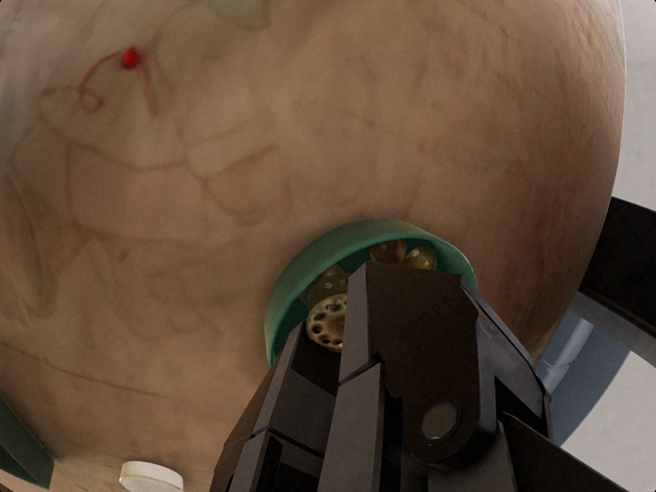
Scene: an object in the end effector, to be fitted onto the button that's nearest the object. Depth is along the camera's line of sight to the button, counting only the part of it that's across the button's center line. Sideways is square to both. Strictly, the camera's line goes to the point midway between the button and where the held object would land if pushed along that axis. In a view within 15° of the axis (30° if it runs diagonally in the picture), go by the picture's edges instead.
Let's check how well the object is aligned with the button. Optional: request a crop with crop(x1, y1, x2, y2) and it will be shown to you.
crop(270, 230, 390, 350)
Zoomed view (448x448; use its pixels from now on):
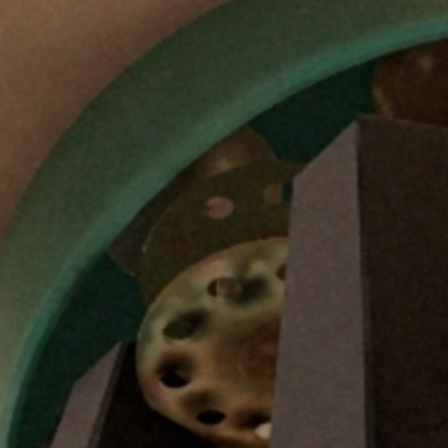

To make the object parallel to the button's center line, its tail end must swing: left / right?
Right

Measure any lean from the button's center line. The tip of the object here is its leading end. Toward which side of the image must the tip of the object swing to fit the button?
Left

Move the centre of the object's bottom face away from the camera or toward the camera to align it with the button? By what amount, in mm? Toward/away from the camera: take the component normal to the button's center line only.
Away, 1 mm
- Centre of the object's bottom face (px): [269, 270]
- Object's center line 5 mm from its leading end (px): [274, 310]
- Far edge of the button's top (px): [236, 276]
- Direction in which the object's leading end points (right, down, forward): [-0.03, -0.44, 0.90]
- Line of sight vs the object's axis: 38°
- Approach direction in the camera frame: [-0.29, -0.34, 0.89]
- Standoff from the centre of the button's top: 14 mm
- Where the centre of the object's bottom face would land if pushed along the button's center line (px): [215, 189]
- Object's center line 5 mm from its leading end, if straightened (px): [291, 303]
